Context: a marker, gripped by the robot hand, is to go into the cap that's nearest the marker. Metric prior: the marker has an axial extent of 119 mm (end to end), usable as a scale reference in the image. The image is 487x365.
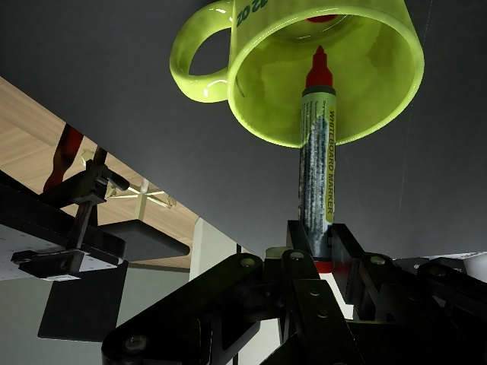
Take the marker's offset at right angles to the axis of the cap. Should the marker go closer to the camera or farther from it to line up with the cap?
Closer

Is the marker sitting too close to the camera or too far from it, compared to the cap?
Too far

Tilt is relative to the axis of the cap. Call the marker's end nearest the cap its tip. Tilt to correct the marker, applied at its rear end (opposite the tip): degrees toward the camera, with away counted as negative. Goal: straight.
-10.6°

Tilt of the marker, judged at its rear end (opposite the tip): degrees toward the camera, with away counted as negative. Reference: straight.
10.6°

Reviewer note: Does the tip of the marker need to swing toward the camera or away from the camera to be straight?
The tip needs to swing 10.6° toward the camera.
